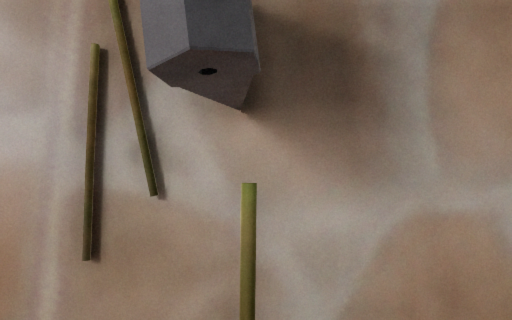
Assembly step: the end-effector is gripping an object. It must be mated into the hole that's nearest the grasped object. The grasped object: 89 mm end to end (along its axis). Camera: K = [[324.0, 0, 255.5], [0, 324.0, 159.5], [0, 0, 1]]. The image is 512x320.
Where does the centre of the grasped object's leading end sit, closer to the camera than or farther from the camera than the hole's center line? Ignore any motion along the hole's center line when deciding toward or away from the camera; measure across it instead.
closer

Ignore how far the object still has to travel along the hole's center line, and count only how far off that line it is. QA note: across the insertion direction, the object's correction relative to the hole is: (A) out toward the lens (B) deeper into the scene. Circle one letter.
B
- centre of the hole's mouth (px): (208, 71)
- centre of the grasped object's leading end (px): (248, 182)
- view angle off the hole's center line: 70°
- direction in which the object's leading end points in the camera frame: [0.01, -1.00, 0.08]
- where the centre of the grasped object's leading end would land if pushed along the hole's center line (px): (233, 61)
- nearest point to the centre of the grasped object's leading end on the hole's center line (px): (221, 186)
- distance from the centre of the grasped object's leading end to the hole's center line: 8.5 mm
